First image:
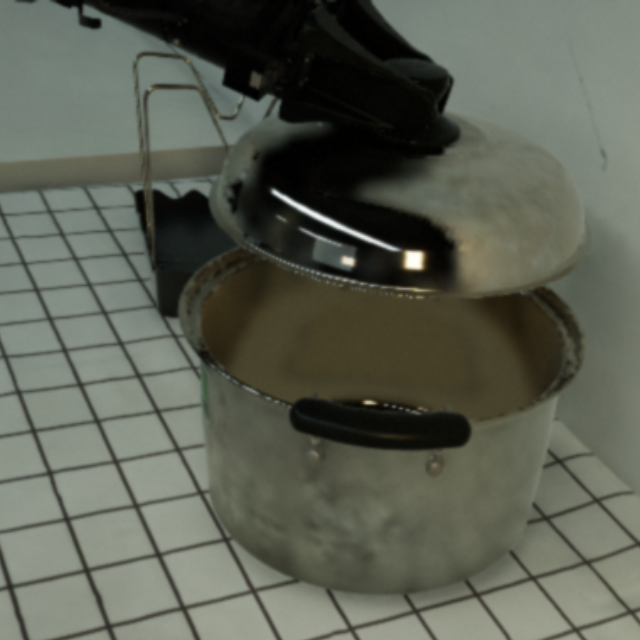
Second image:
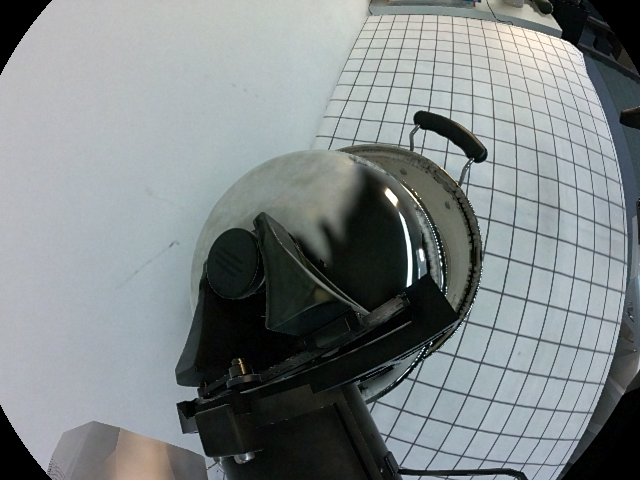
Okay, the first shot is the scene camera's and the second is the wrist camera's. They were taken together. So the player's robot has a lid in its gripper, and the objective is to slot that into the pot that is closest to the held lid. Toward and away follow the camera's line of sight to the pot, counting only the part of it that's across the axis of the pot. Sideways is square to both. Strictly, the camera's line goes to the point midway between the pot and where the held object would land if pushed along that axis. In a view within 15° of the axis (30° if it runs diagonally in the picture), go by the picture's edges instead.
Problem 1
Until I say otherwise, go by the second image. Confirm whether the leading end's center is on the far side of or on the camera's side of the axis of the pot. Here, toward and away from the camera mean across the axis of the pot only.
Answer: far side
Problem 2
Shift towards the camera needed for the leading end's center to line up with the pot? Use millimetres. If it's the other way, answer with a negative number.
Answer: 19.2
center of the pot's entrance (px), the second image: [355, 250]
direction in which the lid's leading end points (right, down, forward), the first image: [-0.13, 0.77, 0.63]
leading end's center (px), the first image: [404, 210]
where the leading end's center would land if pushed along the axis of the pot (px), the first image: [398, 279]
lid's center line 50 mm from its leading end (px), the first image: [412, 121]
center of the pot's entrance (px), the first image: [388, 313]
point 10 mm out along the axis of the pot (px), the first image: [389, 297]
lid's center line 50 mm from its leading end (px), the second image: [259, 268]
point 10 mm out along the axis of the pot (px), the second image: [353, 247]
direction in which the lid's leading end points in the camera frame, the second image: [0.37, 0.24, 0.90]
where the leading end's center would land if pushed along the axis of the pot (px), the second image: [318, 282]
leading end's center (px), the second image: [297, 277]
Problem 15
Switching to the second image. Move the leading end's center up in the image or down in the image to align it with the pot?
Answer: up
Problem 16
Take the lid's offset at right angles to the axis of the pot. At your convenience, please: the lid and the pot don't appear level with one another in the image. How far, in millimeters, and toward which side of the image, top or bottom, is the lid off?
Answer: Toward the bottom, 40.8 mm
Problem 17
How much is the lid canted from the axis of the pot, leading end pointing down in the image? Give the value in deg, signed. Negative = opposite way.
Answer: 0
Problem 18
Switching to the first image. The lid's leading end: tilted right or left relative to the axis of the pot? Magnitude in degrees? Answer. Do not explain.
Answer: 0°
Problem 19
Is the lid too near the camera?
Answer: No
